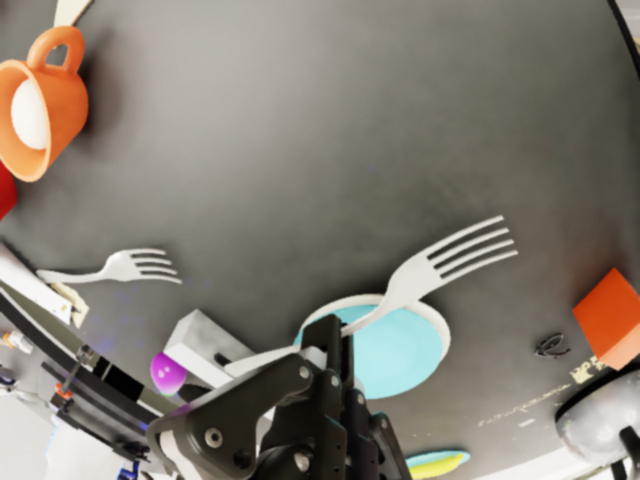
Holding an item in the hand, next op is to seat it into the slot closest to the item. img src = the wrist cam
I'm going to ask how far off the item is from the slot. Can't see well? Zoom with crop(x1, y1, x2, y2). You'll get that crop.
crop(190, 330, 300, 440)
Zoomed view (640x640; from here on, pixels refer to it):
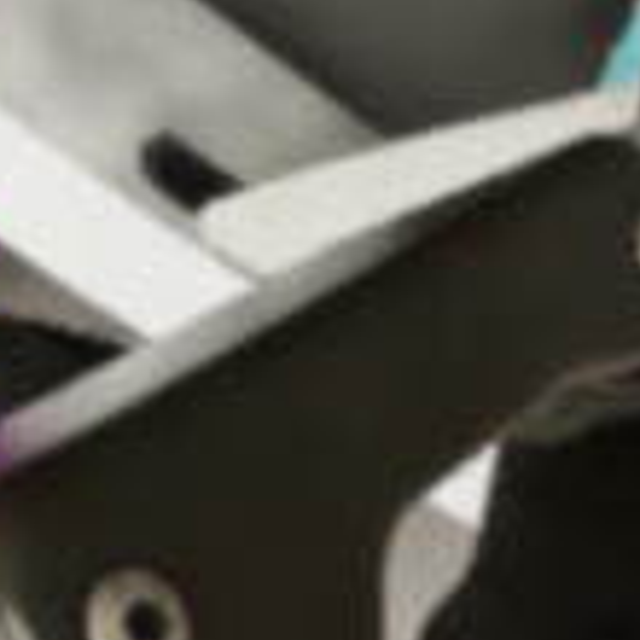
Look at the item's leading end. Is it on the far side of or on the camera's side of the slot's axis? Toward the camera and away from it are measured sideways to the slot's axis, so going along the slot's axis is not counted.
Camera's side
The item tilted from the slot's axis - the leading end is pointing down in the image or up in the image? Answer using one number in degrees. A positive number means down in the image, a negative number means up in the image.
0.4
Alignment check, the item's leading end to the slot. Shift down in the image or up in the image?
Up
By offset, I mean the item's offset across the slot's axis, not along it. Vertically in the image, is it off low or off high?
Low
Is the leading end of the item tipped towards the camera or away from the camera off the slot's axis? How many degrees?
0.7° towards
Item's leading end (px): [230, 250]
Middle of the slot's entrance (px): [220, 201]
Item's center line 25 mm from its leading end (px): [366, 199]
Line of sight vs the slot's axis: 39.4°
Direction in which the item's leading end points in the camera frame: [-0.77, 0.49, 0.42]
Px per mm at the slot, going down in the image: 8.4
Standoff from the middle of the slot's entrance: 1.5 mm
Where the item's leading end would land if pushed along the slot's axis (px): [222, 253]
